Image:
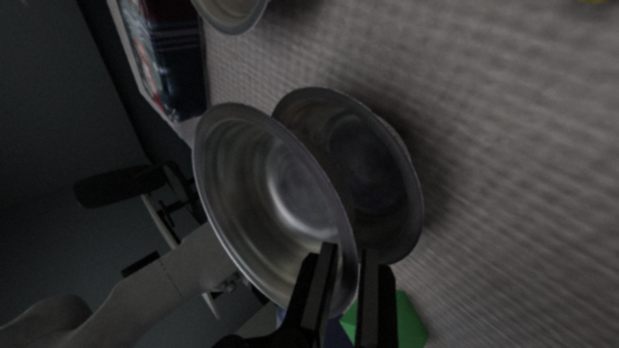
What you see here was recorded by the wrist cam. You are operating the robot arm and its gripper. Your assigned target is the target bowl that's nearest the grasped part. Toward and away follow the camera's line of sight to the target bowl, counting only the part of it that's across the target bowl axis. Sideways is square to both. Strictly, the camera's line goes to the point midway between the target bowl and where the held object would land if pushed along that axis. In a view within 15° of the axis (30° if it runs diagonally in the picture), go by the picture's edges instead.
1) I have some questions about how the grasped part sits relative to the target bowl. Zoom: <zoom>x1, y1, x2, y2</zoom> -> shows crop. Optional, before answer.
<zoom>200, 18, 530, 348</zoom>
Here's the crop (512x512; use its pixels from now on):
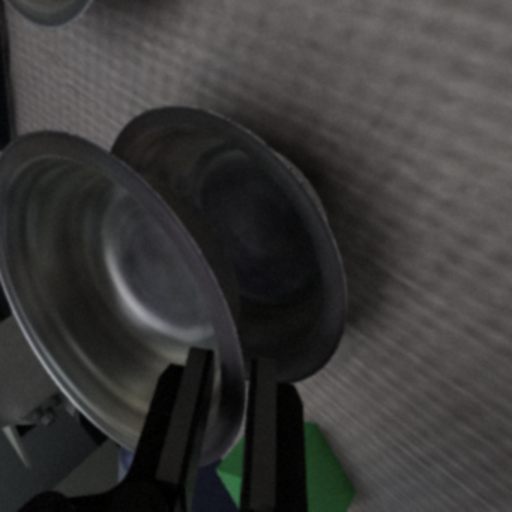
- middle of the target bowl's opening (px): [197, 258]
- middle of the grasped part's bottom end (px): [163, 265]
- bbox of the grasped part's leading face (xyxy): [109, 189, 231, 334]
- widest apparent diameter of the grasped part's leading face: 158 px
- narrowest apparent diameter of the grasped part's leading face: 104 px
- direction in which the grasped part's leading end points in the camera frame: [0.63, -0.36, 0.69]
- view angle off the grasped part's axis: 49 deg
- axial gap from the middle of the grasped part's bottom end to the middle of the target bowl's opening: 11.2 mm
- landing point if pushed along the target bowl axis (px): [180, 254]
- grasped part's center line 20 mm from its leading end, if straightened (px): [130, 287]
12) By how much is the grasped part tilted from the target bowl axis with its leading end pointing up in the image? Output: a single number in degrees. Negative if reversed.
-1
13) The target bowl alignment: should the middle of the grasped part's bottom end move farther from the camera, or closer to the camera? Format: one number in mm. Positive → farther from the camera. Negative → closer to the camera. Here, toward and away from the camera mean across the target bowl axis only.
-9.3
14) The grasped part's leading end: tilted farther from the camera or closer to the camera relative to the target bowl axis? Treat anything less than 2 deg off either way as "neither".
farther
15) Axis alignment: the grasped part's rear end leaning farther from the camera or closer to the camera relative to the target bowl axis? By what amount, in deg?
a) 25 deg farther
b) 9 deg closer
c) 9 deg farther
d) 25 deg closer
b
